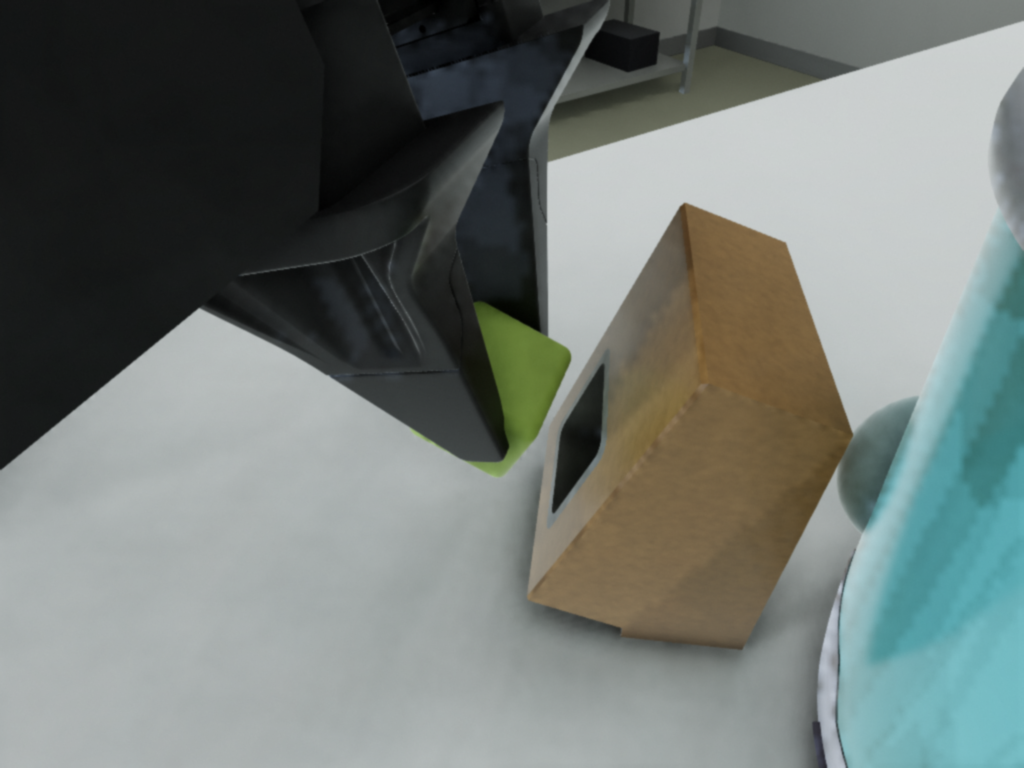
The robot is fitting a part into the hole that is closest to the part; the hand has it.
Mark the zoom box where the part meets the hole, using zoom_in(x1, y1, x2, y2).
zoom_in(430, 360, 680, 610)
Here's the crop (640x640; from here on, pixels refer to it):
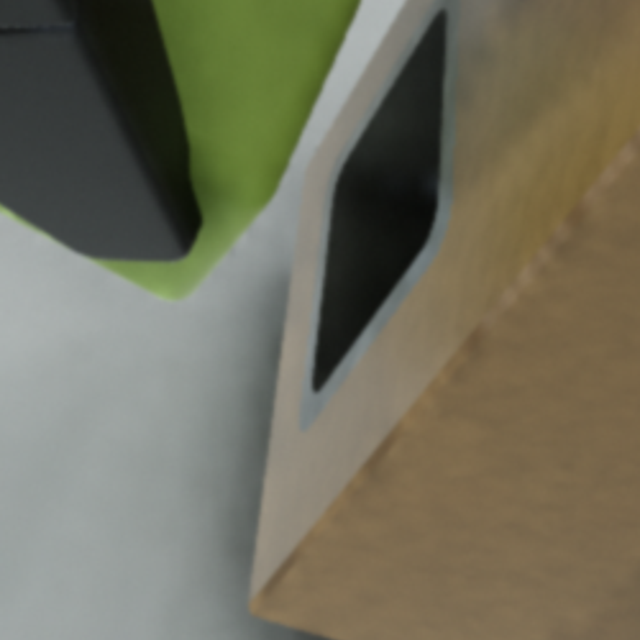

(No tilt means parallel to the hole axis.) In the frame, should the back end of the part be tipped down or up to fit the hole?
down

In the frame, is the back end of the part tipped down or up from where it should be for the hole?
up

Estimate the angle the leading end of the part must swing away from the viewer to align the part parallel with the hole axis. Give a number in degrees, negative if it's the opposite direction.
4

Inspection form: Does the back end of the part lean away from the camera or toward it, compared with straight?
The back end leans 4° away from the camera.

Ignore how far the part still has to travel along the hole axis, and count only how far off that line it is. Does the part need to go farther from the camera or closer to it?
Closer to the camera, by 2 mm.

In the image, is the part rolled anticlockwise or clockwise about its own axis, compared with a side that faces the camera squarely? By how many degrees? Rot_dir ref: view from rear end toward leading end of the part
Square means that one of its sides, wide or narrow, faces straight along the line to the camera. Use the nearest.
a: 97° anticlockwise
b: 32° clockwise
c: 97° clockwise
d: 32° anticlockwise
d

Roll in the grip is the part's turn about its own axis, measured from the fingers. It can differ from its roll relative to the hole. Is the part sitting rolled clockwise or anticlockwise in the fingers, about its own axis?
Clockwise

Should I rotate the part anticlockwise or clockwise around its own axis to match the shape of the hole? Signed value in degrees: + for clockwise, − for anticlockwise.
-13

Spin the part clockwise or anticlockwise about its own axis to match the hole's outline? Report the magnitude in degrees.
Anticlockwise, 13°

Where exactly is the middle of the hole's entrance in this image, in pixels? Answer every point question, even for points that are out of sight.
(378, 199)

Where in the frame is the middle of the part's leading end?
(277, 149)

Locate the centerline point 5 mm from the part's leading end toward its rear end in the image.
(229, 123)

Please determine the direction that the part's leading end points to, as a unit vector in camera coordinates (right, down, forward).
[0.88, 0.48, 0.04]

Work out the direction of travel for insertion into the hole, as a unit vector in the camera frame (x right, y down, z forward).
[0.94, 0.32, 0.12]

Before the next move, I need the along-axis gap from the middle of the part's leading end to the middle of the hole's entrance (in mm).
10 mm

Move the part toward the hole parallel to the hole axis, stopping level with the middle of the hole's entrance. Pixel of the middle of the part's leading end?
(379, 183)

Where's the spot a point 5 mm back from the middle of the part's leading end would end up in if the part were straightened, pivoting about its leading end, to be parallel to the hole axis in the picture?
(226, 132)
